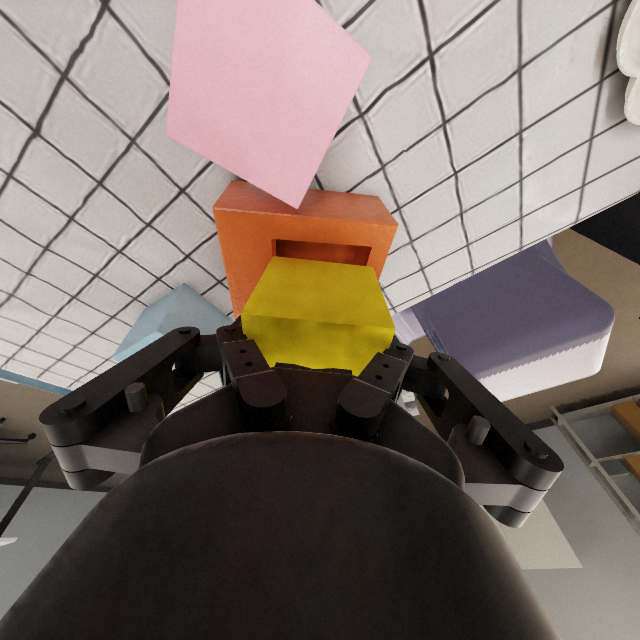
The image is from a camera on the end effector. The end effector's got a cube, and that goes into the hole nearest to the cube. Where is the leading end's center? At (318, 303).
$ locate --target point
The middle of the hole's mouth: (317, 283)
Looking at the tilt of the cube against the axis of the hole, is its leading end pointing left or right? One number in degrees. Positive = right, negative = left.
5

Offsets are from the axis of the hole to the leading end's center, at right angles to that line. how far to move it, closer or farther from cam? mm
closer, 7.5 mm

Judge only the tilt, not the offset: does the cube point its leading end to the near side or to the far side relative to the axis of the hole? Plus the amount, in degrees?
Far side, 9°

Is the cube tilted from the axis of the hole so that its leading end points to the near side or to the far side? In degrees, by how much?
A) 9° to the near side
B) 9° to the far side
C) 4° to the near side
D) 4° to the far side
B

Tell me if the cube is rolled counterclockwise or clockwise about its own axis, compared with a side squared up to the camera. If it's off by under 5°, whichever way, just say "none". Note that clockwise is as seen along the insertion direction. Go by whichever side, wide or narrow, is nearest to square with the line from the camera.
none
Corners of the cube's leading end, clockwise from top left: (272, 255), (373, 266), (354, 340), (274, 332)
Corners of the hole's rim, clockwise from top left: (271, 238), (372, 246), (351, 316), (274, 313)
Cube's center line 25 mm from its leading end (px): (316, 322)
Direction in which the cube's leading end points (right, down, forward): [0.04, -0.59, 0.81]
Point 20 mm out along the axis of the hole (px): (319, 299)
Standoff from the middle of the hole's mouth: 15.1 mm
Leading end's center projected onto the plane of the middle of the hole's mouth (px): (317, 291)
